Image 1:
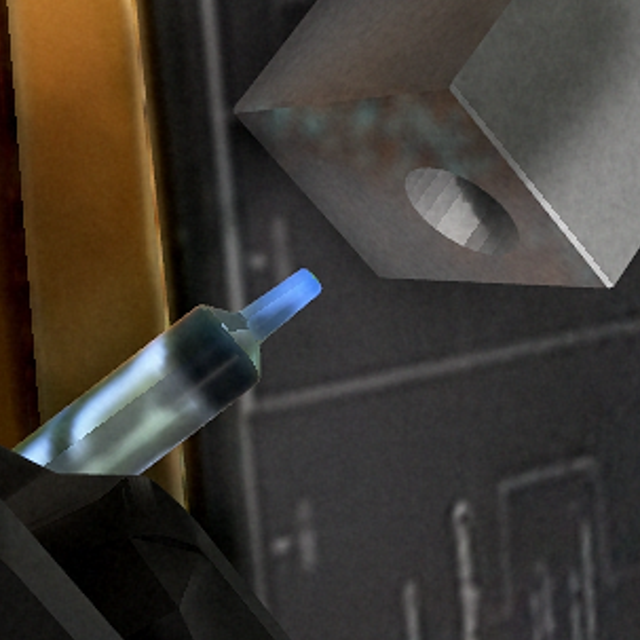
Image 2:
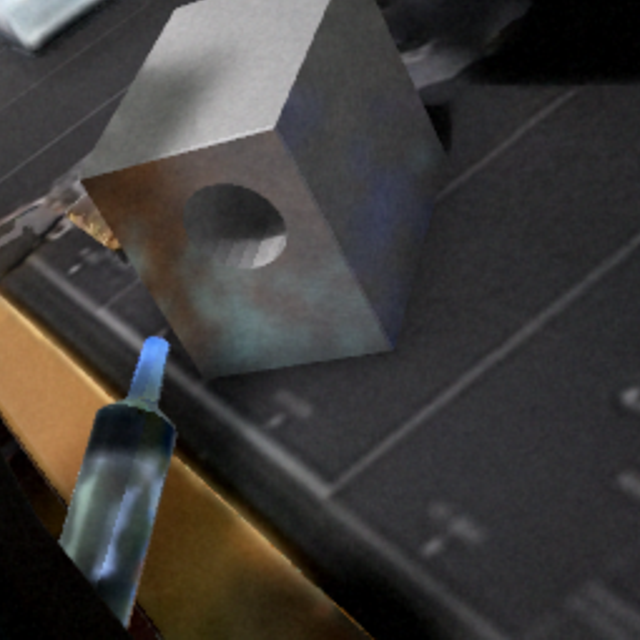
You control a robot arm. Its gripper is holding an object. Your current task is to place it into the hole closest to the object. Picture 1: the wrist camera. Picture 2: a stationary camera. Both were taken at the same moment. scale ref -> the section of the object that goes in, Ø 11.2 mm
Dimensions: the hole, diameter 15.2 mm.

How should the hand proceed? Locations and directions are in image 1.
Swing the object's back end 17° right and 13° to the near side, pivoting on its leading end. Move the object 9.4 mm right. Then guide it straight in.
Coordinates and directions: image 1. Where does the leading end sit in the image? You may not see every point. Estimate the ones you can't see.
(314, 277)
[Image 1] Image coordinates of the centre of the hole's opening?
(461, 212)
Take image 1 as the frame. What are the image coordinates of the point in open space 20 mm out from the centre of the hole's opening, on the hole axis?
(368, 342)
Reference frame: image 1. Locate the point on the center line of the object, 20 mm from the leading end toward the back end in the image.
(176, 383)
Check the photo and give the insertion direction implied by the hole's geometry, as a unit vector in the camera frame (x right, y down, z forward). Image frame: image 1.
[0.59, -0.77, 0.25]
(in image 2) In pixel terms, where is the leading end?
(158, 341)
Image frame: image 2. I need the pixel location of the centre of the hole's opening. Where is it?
(234, 226)
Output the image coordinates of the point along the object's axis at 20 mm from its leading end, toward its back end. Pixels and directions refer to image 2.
(122, 476)
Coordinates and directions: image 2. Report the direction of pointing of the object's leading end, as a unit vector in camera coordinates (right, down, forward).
[0.26, -0.88, 0.41]
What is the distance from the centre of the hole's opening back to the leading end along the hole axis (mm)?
17.8
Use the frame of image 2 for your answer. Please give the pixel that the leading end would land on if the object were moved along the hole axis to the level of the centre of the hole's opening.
(195, 258)
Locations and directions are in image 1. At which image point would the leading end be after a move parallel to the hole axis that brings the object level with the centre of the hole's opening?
(397, 163)
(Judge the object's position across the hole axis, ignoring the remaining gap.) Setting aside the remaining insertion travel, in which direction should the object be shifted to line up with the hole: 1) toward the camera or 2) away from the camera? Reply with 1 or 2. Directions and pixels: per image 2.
1
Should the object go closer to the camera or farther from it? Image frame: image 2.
Closer
